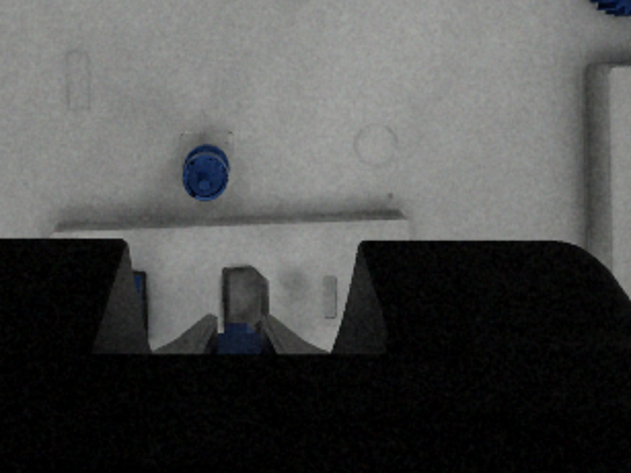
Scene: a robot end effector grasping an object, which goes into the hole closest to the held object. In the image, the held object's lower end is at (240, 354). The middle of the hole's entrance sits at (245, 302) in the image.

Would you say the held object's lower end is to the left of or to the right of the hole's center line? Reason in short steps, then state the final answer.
Leading end at (240, 354), hole at (245, 302)
Gap along the axis ≈ 30.9 mm
Pushed straight in, it lands at (237, 302)
Its miss has a component of 8.4 px left
Scale that way ≈ 3.11 px/mm
Offset = 8.4 / 3.11 = 2.7 mm
Answer: left

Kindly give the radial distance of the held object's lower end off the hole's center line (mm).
2.7 mm

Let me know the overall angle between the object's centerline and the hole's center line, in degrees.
2°
